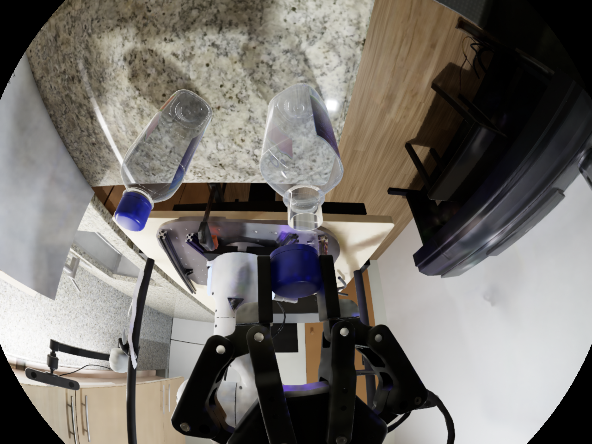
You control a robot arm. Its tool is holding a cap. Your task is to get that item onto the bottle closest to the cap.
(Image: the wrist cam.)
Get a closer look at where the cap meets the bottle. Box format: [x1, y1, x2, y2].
[210, 190, 370, 350]
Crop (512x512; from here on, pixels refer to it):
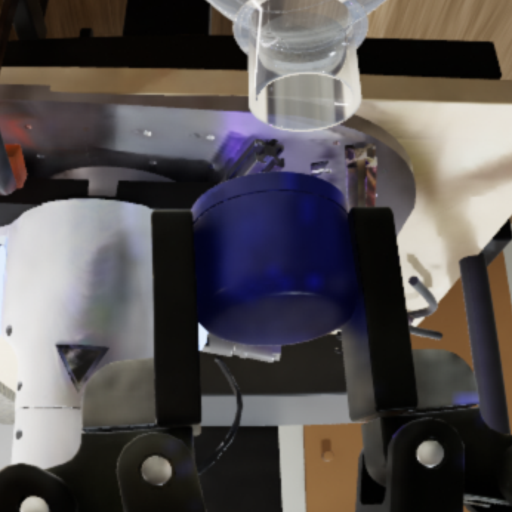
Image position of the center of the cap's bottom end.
(269, 215)
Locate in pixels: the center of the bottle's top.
(305, 101)
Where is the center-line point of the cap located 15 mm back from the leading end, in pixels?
(275, 285)
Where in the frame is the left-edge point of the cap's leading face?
(190, 222)
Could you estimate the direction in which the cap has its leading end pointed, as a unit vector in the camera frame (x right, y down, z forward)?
[-0.08, -0.76, 0.64]
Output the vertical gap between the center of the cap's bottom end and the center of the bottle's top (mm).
30.5
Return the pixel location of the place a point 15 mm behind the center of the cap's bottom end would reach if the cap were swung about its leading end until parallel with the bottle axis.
(270, 289)
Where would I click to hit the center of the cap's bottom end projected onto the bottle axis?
(311, 228)
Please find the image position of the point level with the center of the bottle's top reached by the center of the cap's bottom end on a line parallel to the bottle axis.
(266, 85)
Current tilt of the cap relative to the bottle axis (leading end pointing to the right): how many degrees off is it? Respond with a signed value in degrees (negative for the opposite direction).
-4
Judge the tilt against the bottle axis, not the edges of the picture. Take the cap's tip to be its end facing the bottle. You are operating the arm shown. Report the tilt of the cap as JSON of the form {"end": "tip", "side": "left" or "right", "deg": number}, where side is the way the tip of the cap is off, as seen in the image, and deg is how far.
{"end": "tip", "side": "left", "deg": 4}
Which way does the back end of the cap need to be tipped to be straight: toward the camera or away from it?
The back end needs to be tipped away from the camera.
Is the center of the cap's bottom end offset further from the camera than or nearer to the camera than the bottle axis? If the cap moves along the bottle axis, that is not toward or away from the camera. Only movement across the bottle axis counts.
nearer
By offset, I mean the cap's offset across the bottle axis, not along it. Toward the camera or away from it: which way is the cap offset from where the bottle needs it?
Toward
